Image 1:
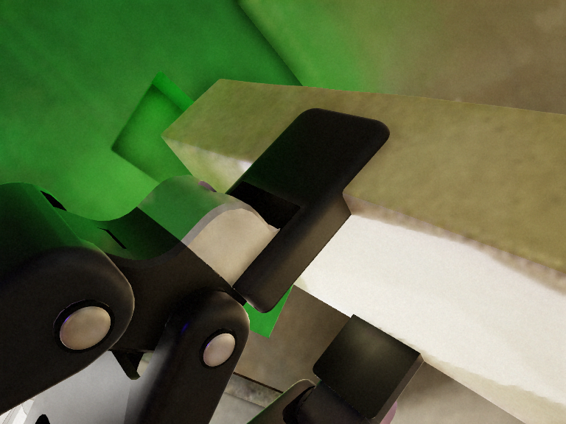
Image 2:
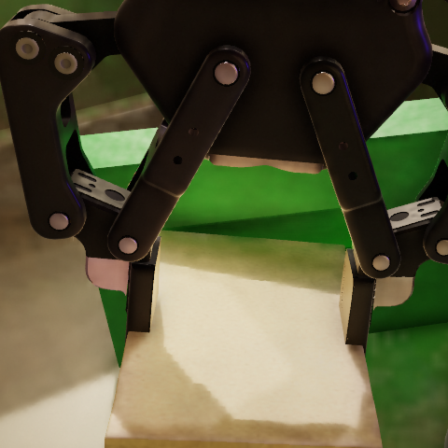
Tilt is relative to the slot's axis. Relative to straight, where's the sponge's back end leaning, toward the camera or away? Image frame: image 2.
It's leaning toward the camera.
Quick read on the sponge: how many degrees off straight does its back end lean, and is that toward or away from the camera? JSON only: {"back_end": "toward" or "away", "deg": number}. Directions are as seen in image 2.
{"back_end": "toward", "deg": 8}
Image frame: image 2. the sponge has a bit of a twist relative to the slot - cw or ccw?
cw
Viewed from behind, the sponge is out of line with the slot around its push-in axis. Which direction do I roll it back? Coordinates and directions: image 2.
Counterclockwise
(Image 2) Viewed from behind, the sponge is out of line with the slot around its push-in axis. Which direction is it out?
Clockwise
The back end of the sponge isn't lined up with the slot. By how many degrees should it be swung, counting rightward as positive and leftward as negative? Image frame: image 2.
+2°
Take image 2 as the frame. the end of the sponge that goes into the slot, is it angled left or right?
right
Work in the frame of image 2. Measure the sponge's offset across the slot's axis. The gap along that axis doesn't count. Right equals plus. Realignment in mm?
4.5 mm
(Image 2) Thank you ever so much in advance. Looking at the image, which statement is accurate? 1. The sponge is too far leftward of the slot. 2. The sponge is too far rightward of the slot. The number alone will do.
1
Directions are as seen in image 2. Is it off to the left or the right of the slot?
left
